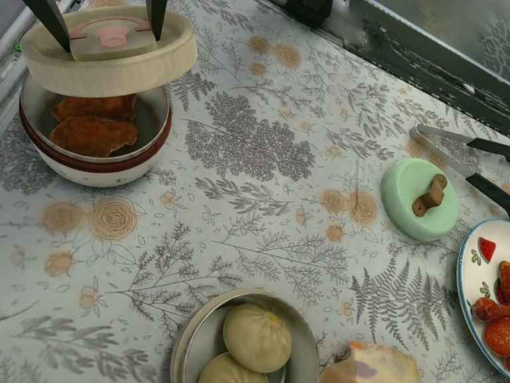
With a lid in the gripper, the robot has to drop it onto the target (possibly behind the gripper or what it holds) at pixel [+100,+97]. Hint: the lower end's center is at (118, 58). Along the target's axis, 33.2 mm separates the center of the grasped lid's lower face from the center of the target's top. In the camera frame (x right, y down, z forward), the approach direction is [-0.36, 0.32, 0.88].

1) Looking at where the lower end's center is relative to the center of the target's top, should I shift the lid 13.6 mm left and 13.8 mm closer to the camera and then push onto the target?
No. Swing the lid's rear end 14° right and 29° closer to the camera, pivoting on its lower end. Then make that move, and slide it straight on.
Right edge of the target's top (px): (169, 103)
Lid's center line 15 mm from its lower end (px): (112, 37)
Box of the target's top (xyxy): [20, 41, 169, 159]
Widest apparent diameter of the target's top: 151 px
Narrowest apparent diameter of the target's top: 116 px
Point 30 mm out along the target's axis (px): (99, 74)
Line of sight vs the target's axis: 33°
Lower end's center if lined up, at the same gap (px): (98, 71)
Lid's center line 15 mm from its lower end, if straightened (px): (118, 44)
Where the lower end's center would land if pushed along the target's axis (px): (118, 84)
